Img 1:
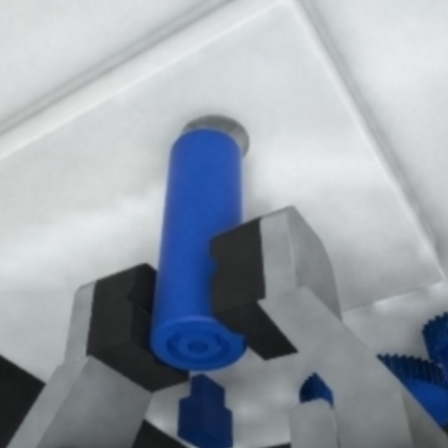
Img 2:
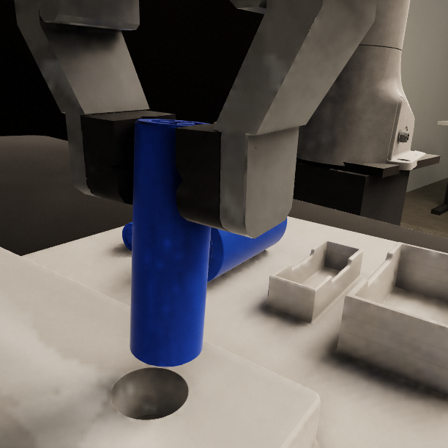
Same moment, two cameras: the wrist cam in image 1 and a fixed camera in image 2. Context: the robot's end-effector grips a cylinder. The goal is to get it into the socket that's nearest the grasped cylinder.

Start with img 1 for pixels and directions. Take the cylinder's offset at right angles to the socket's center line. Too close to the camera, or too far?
Too close.

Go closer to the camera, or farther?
Farther.

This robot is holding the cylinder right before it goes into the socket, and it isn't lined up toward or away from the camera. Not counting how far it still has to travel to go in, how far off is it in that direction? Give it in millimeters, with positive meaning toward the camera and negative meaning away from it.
+4 mm

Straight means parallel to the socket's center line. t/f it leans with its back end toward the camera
true

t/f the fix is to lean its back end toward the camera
false

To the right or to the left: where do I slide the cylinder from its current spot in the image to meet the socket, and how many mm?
To the right, 2 mm
